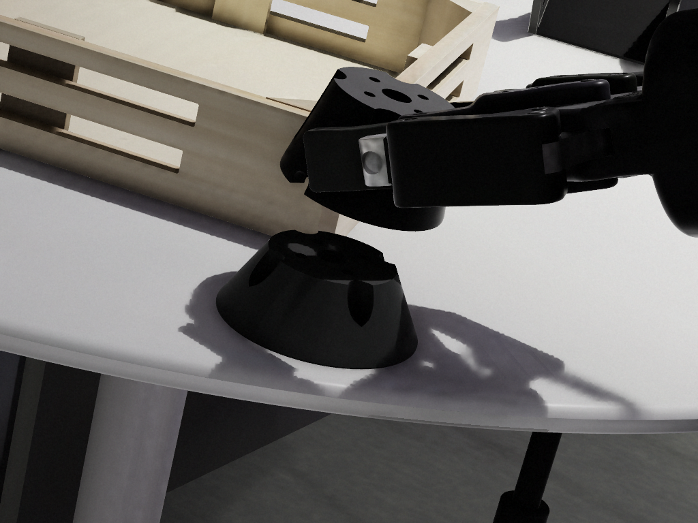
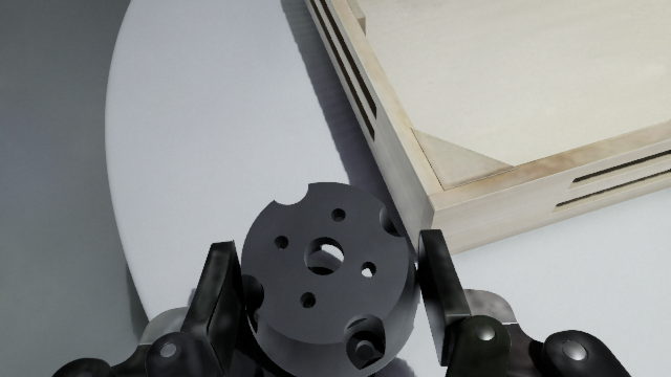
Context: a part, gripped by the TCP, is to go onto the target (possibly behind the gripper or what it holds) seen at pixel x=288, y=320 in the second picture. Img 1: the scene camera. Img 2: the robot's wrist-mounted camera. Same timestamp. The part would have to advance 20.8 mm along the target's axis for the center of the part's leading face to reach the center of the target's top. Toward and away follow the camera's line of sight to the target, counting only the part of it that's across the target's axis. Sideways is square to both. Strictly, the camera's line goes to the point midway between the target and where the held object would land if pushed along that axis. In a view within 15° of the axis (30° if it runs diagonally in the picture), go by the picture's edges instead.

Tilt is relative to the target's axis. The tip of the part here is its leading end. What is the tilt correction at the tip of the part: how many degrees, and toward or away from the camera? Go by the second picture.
6° toward the camera
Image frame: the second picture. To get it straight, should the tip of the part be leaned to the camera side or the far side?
Lean it 6° to the camera side.
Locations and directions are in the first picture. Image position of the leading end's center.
[362, 188]
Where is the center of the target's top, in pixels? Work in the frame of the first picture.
[332, 256]
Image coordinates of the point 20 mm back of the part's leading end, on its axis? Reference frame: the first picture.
[380, 139]
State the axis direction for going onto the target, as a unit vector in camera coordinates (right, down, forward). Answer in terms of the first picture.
[-0.23, 0.90, 0.36]
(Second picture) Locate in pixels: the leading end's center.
[332, 288]
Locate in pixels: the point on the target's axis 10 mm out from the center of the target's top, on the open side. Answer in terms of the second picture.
[283, 312]
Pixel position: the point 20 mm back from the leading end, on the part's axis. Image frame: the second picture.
[328, 272]
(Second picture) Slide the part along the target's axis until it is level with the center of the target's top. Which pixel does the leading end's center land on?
[336, 306]
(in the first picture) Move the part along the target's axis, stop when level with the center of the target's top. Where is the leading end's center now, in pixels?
[349, 241]
